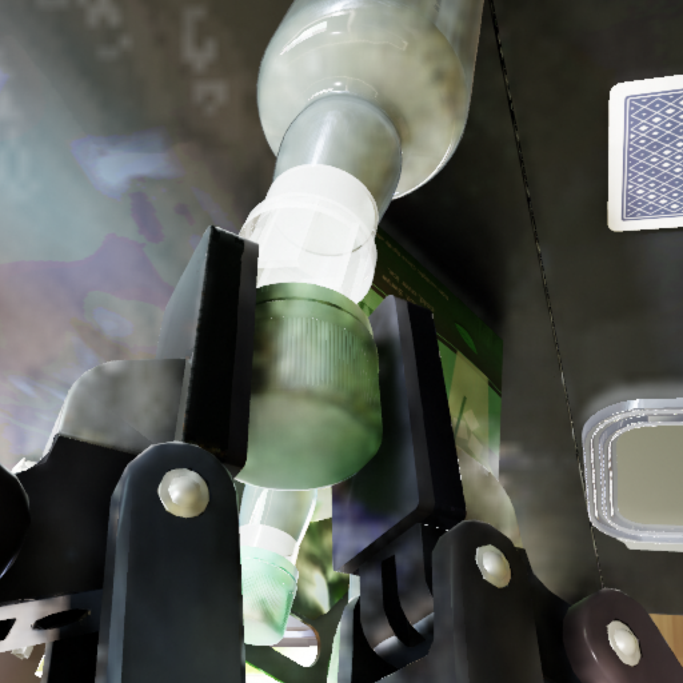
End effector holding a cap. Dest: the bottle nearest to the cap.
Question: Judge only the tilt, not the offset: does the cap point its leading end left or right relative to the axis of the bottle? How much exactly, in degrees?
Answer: Left, 13°

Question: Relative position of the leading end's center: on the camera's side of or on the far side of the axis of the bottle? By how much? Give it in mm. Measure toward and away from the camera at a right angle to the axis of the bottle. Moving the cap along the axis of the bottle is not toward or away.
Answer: Far side, 1.3 mm

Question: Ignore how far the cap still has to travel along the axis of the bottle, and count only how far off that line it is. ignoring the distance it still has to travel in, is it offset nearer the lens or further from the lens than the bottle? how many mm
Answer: further from the lens, 1.3 mm

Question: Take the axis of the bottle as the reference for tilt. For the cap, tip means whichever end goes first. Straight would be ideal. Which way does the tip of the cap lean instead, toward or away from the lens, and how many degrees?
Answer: Away from the lens, 4°

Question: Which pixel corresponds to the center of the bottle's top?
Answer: (288, 306)

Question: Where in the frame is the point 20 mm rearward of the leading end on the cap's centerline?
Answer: (291, 446)

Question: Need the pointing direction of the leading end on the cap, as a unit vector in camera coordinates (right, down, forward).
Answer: [-0.03, -0.71, 0.70]

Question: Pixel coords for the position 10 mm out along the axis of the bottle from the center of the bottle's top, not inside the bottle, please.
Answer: (272, 352)

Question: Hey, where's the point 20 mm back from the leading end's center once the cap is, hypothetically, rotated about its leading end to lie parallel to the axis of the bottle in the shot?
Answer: (258, 444)

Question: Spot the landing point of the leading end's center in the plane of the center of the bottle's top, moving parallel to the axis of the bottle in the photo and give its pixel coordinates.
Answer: (301, 316)
